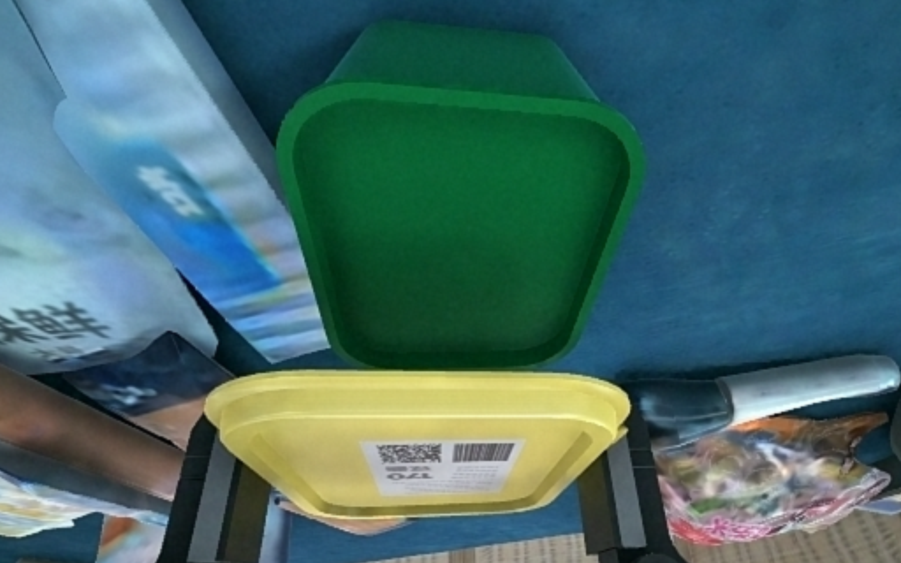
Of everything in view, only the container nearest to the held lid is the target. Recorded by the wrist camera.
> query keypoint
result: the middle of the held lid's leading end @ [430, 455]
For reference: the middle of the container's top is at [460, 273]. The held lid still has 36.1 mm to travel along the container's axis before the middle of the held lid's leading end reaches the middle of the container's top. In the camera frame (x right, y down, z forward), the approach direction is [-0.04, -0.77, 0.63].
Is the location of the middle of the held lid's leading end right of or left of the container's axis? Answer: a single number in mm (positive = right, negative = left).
-7

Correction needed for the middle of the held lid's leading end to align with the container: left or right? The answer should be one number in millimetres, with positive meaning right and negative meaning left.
7

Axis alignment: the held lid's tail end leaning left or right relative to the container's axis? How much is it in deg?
Right, 1°

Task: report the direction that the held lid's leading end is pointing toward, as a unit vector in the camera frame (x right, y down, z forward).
[-0.04, -0.85, 0.52]

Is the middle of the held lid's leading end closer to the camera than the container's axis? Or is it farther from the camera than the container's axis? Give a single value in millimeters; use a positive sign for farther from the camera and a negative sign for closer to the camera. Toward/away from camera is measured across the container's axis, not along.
25

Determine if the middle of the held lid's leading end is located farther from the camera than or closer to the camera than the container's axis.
Farther

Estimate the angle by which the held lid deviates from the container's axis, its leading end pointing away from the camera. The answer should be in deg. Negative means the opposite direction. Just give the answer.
-8

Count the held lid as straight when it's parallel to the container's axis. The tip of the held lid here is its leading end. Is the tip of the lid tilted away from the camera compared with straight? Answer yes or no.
no

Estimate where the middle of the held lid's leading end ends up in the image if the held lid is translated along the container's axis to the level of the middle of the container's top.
[433, 332]
